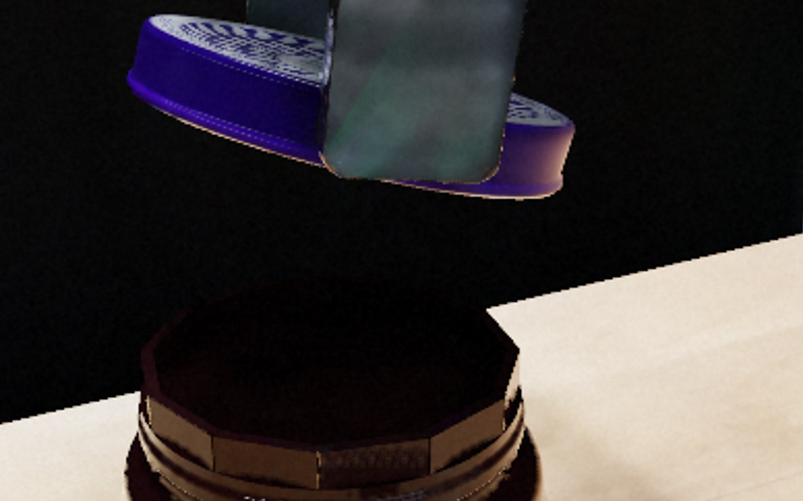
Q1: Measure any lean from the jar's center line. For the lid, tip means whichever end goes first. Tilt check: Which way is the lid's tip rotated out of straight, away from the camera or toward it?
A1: The tip is rotated 7.3° toward the camera.
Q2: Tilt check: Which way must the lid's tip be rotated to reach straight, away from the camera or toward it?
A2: The tip must be rotated 7.3° away from the camera.
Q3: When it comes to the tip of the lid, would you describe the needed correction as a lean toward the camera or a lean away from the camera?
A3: Away
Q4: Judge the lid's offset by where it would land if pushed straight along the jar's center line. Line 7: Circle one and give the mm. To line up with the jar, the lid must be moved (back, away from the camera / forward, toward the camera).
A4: Forward, toward the camera, 7 mm
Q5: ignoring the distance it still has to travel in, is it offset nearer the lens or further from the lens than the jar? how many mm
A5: further from the lens, 7 mm
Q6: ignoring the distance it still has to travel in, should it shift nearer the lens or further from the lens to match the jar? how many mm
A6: nearer the lens, 7 mm
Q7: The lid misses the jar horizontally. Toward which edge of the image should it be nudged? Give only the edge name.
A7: left
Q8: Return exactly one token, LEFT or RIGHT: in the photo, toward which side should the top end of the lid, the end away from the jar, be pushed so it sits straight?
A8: LEFT
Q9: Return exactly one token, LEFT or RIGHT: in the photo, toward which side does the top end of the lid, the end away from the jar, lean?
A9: RIGHT
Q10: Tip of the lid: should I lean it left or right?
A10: Right.
